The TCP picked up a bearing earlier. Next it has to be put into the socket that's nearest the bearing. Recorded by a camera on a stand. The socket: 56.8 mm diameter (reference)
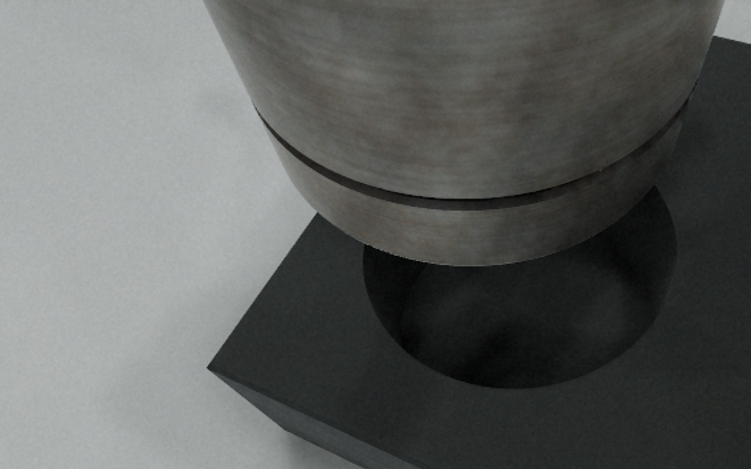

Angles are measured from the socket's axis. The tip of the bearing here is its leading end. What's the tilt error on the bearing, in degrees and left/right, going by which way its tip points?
4° left
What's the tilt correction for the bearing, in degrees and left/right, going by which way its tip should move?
4° right
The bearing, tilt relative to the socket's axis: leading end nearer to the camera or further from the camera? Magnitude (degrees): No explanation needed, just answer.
2 degrees further
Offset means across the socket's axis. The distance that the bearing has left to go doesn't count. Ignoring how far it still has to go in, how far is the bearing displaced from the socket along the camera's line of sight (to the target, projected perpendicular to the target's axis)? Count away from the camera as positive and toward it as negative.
-2 mm
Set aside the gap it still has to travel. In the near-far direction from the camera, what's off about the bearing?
It's too near the camera.
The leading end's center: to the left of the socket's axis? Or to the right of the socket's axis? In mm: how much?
3 mm left
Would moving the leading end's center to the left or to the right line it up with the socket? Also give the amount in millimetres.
3 mm right
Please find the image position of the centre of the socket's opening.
[516, 242]
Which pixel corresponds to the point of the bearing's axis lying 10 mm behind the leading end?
[472, 29]
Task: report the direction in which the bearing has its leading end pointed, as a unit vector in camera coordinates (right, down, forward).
[0.01, 0.44, 0.90]
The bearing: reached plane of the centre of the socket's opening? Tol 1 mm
No
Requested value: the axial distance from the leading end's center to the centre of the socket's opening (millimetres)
37
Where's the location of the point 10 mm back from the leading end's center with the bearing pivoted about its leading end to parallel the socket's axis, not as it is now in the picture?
[466, 28]
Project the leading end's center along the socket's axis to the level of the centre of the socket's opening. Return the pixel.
[499, 254]
